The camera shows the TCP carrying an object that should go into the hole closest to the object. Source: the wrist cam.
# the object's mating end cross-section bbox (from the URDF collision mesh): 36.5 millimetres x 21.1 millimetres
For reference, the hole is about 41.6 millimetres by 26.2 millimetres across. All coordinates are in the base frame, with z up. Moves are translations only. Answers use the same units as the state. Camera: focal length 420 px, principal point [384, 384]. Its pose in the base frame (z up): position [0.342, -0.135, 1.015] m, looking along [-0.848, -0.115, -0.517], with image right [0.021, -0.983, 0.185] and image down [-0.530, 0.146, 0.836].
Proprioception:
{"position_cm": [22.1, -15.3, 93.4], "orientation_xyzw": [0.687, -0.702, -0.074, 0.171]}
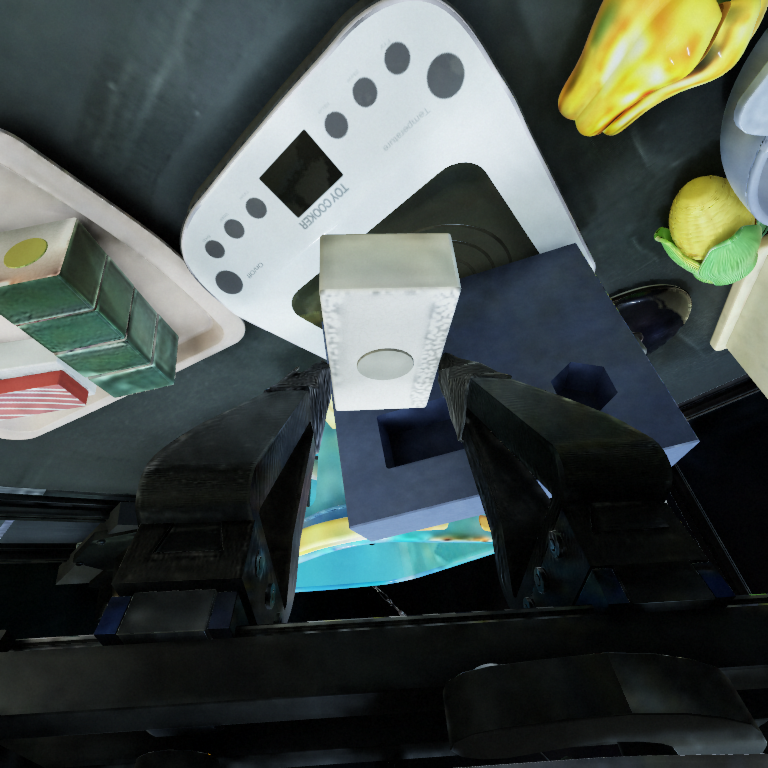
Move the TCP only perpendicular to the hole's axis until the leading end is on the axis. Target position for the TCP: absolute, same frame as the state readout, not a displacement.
[22.4, -16.5, 94.7]
